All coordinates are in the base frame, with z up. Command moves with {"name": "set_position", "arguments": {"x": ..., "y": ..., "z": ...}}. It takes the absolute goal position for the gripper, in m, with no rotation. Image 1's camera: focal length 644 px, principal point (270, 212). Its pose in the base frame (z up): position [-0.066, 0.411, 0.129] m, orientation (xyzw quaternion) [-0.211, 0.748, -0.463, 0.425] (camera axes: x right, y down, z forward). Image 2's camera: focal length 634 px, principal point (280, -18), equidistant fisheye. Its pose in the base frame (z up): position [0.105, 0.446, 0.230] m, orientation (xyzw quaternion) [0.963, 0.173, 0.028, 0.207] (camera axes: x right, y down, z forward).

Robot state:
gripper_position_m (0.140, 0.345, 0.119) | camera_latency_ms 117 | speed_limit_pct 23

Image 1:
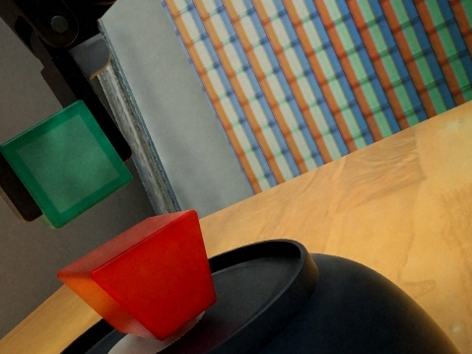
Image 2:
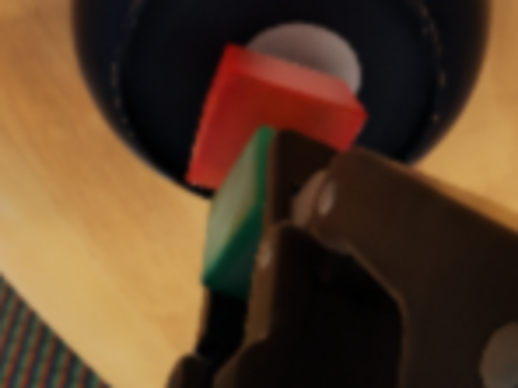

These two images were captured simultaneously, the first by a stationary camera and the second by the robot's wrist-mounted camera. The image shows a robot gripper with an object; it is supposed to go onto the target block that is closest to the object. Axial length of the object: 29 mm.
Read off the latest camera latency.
117 ms
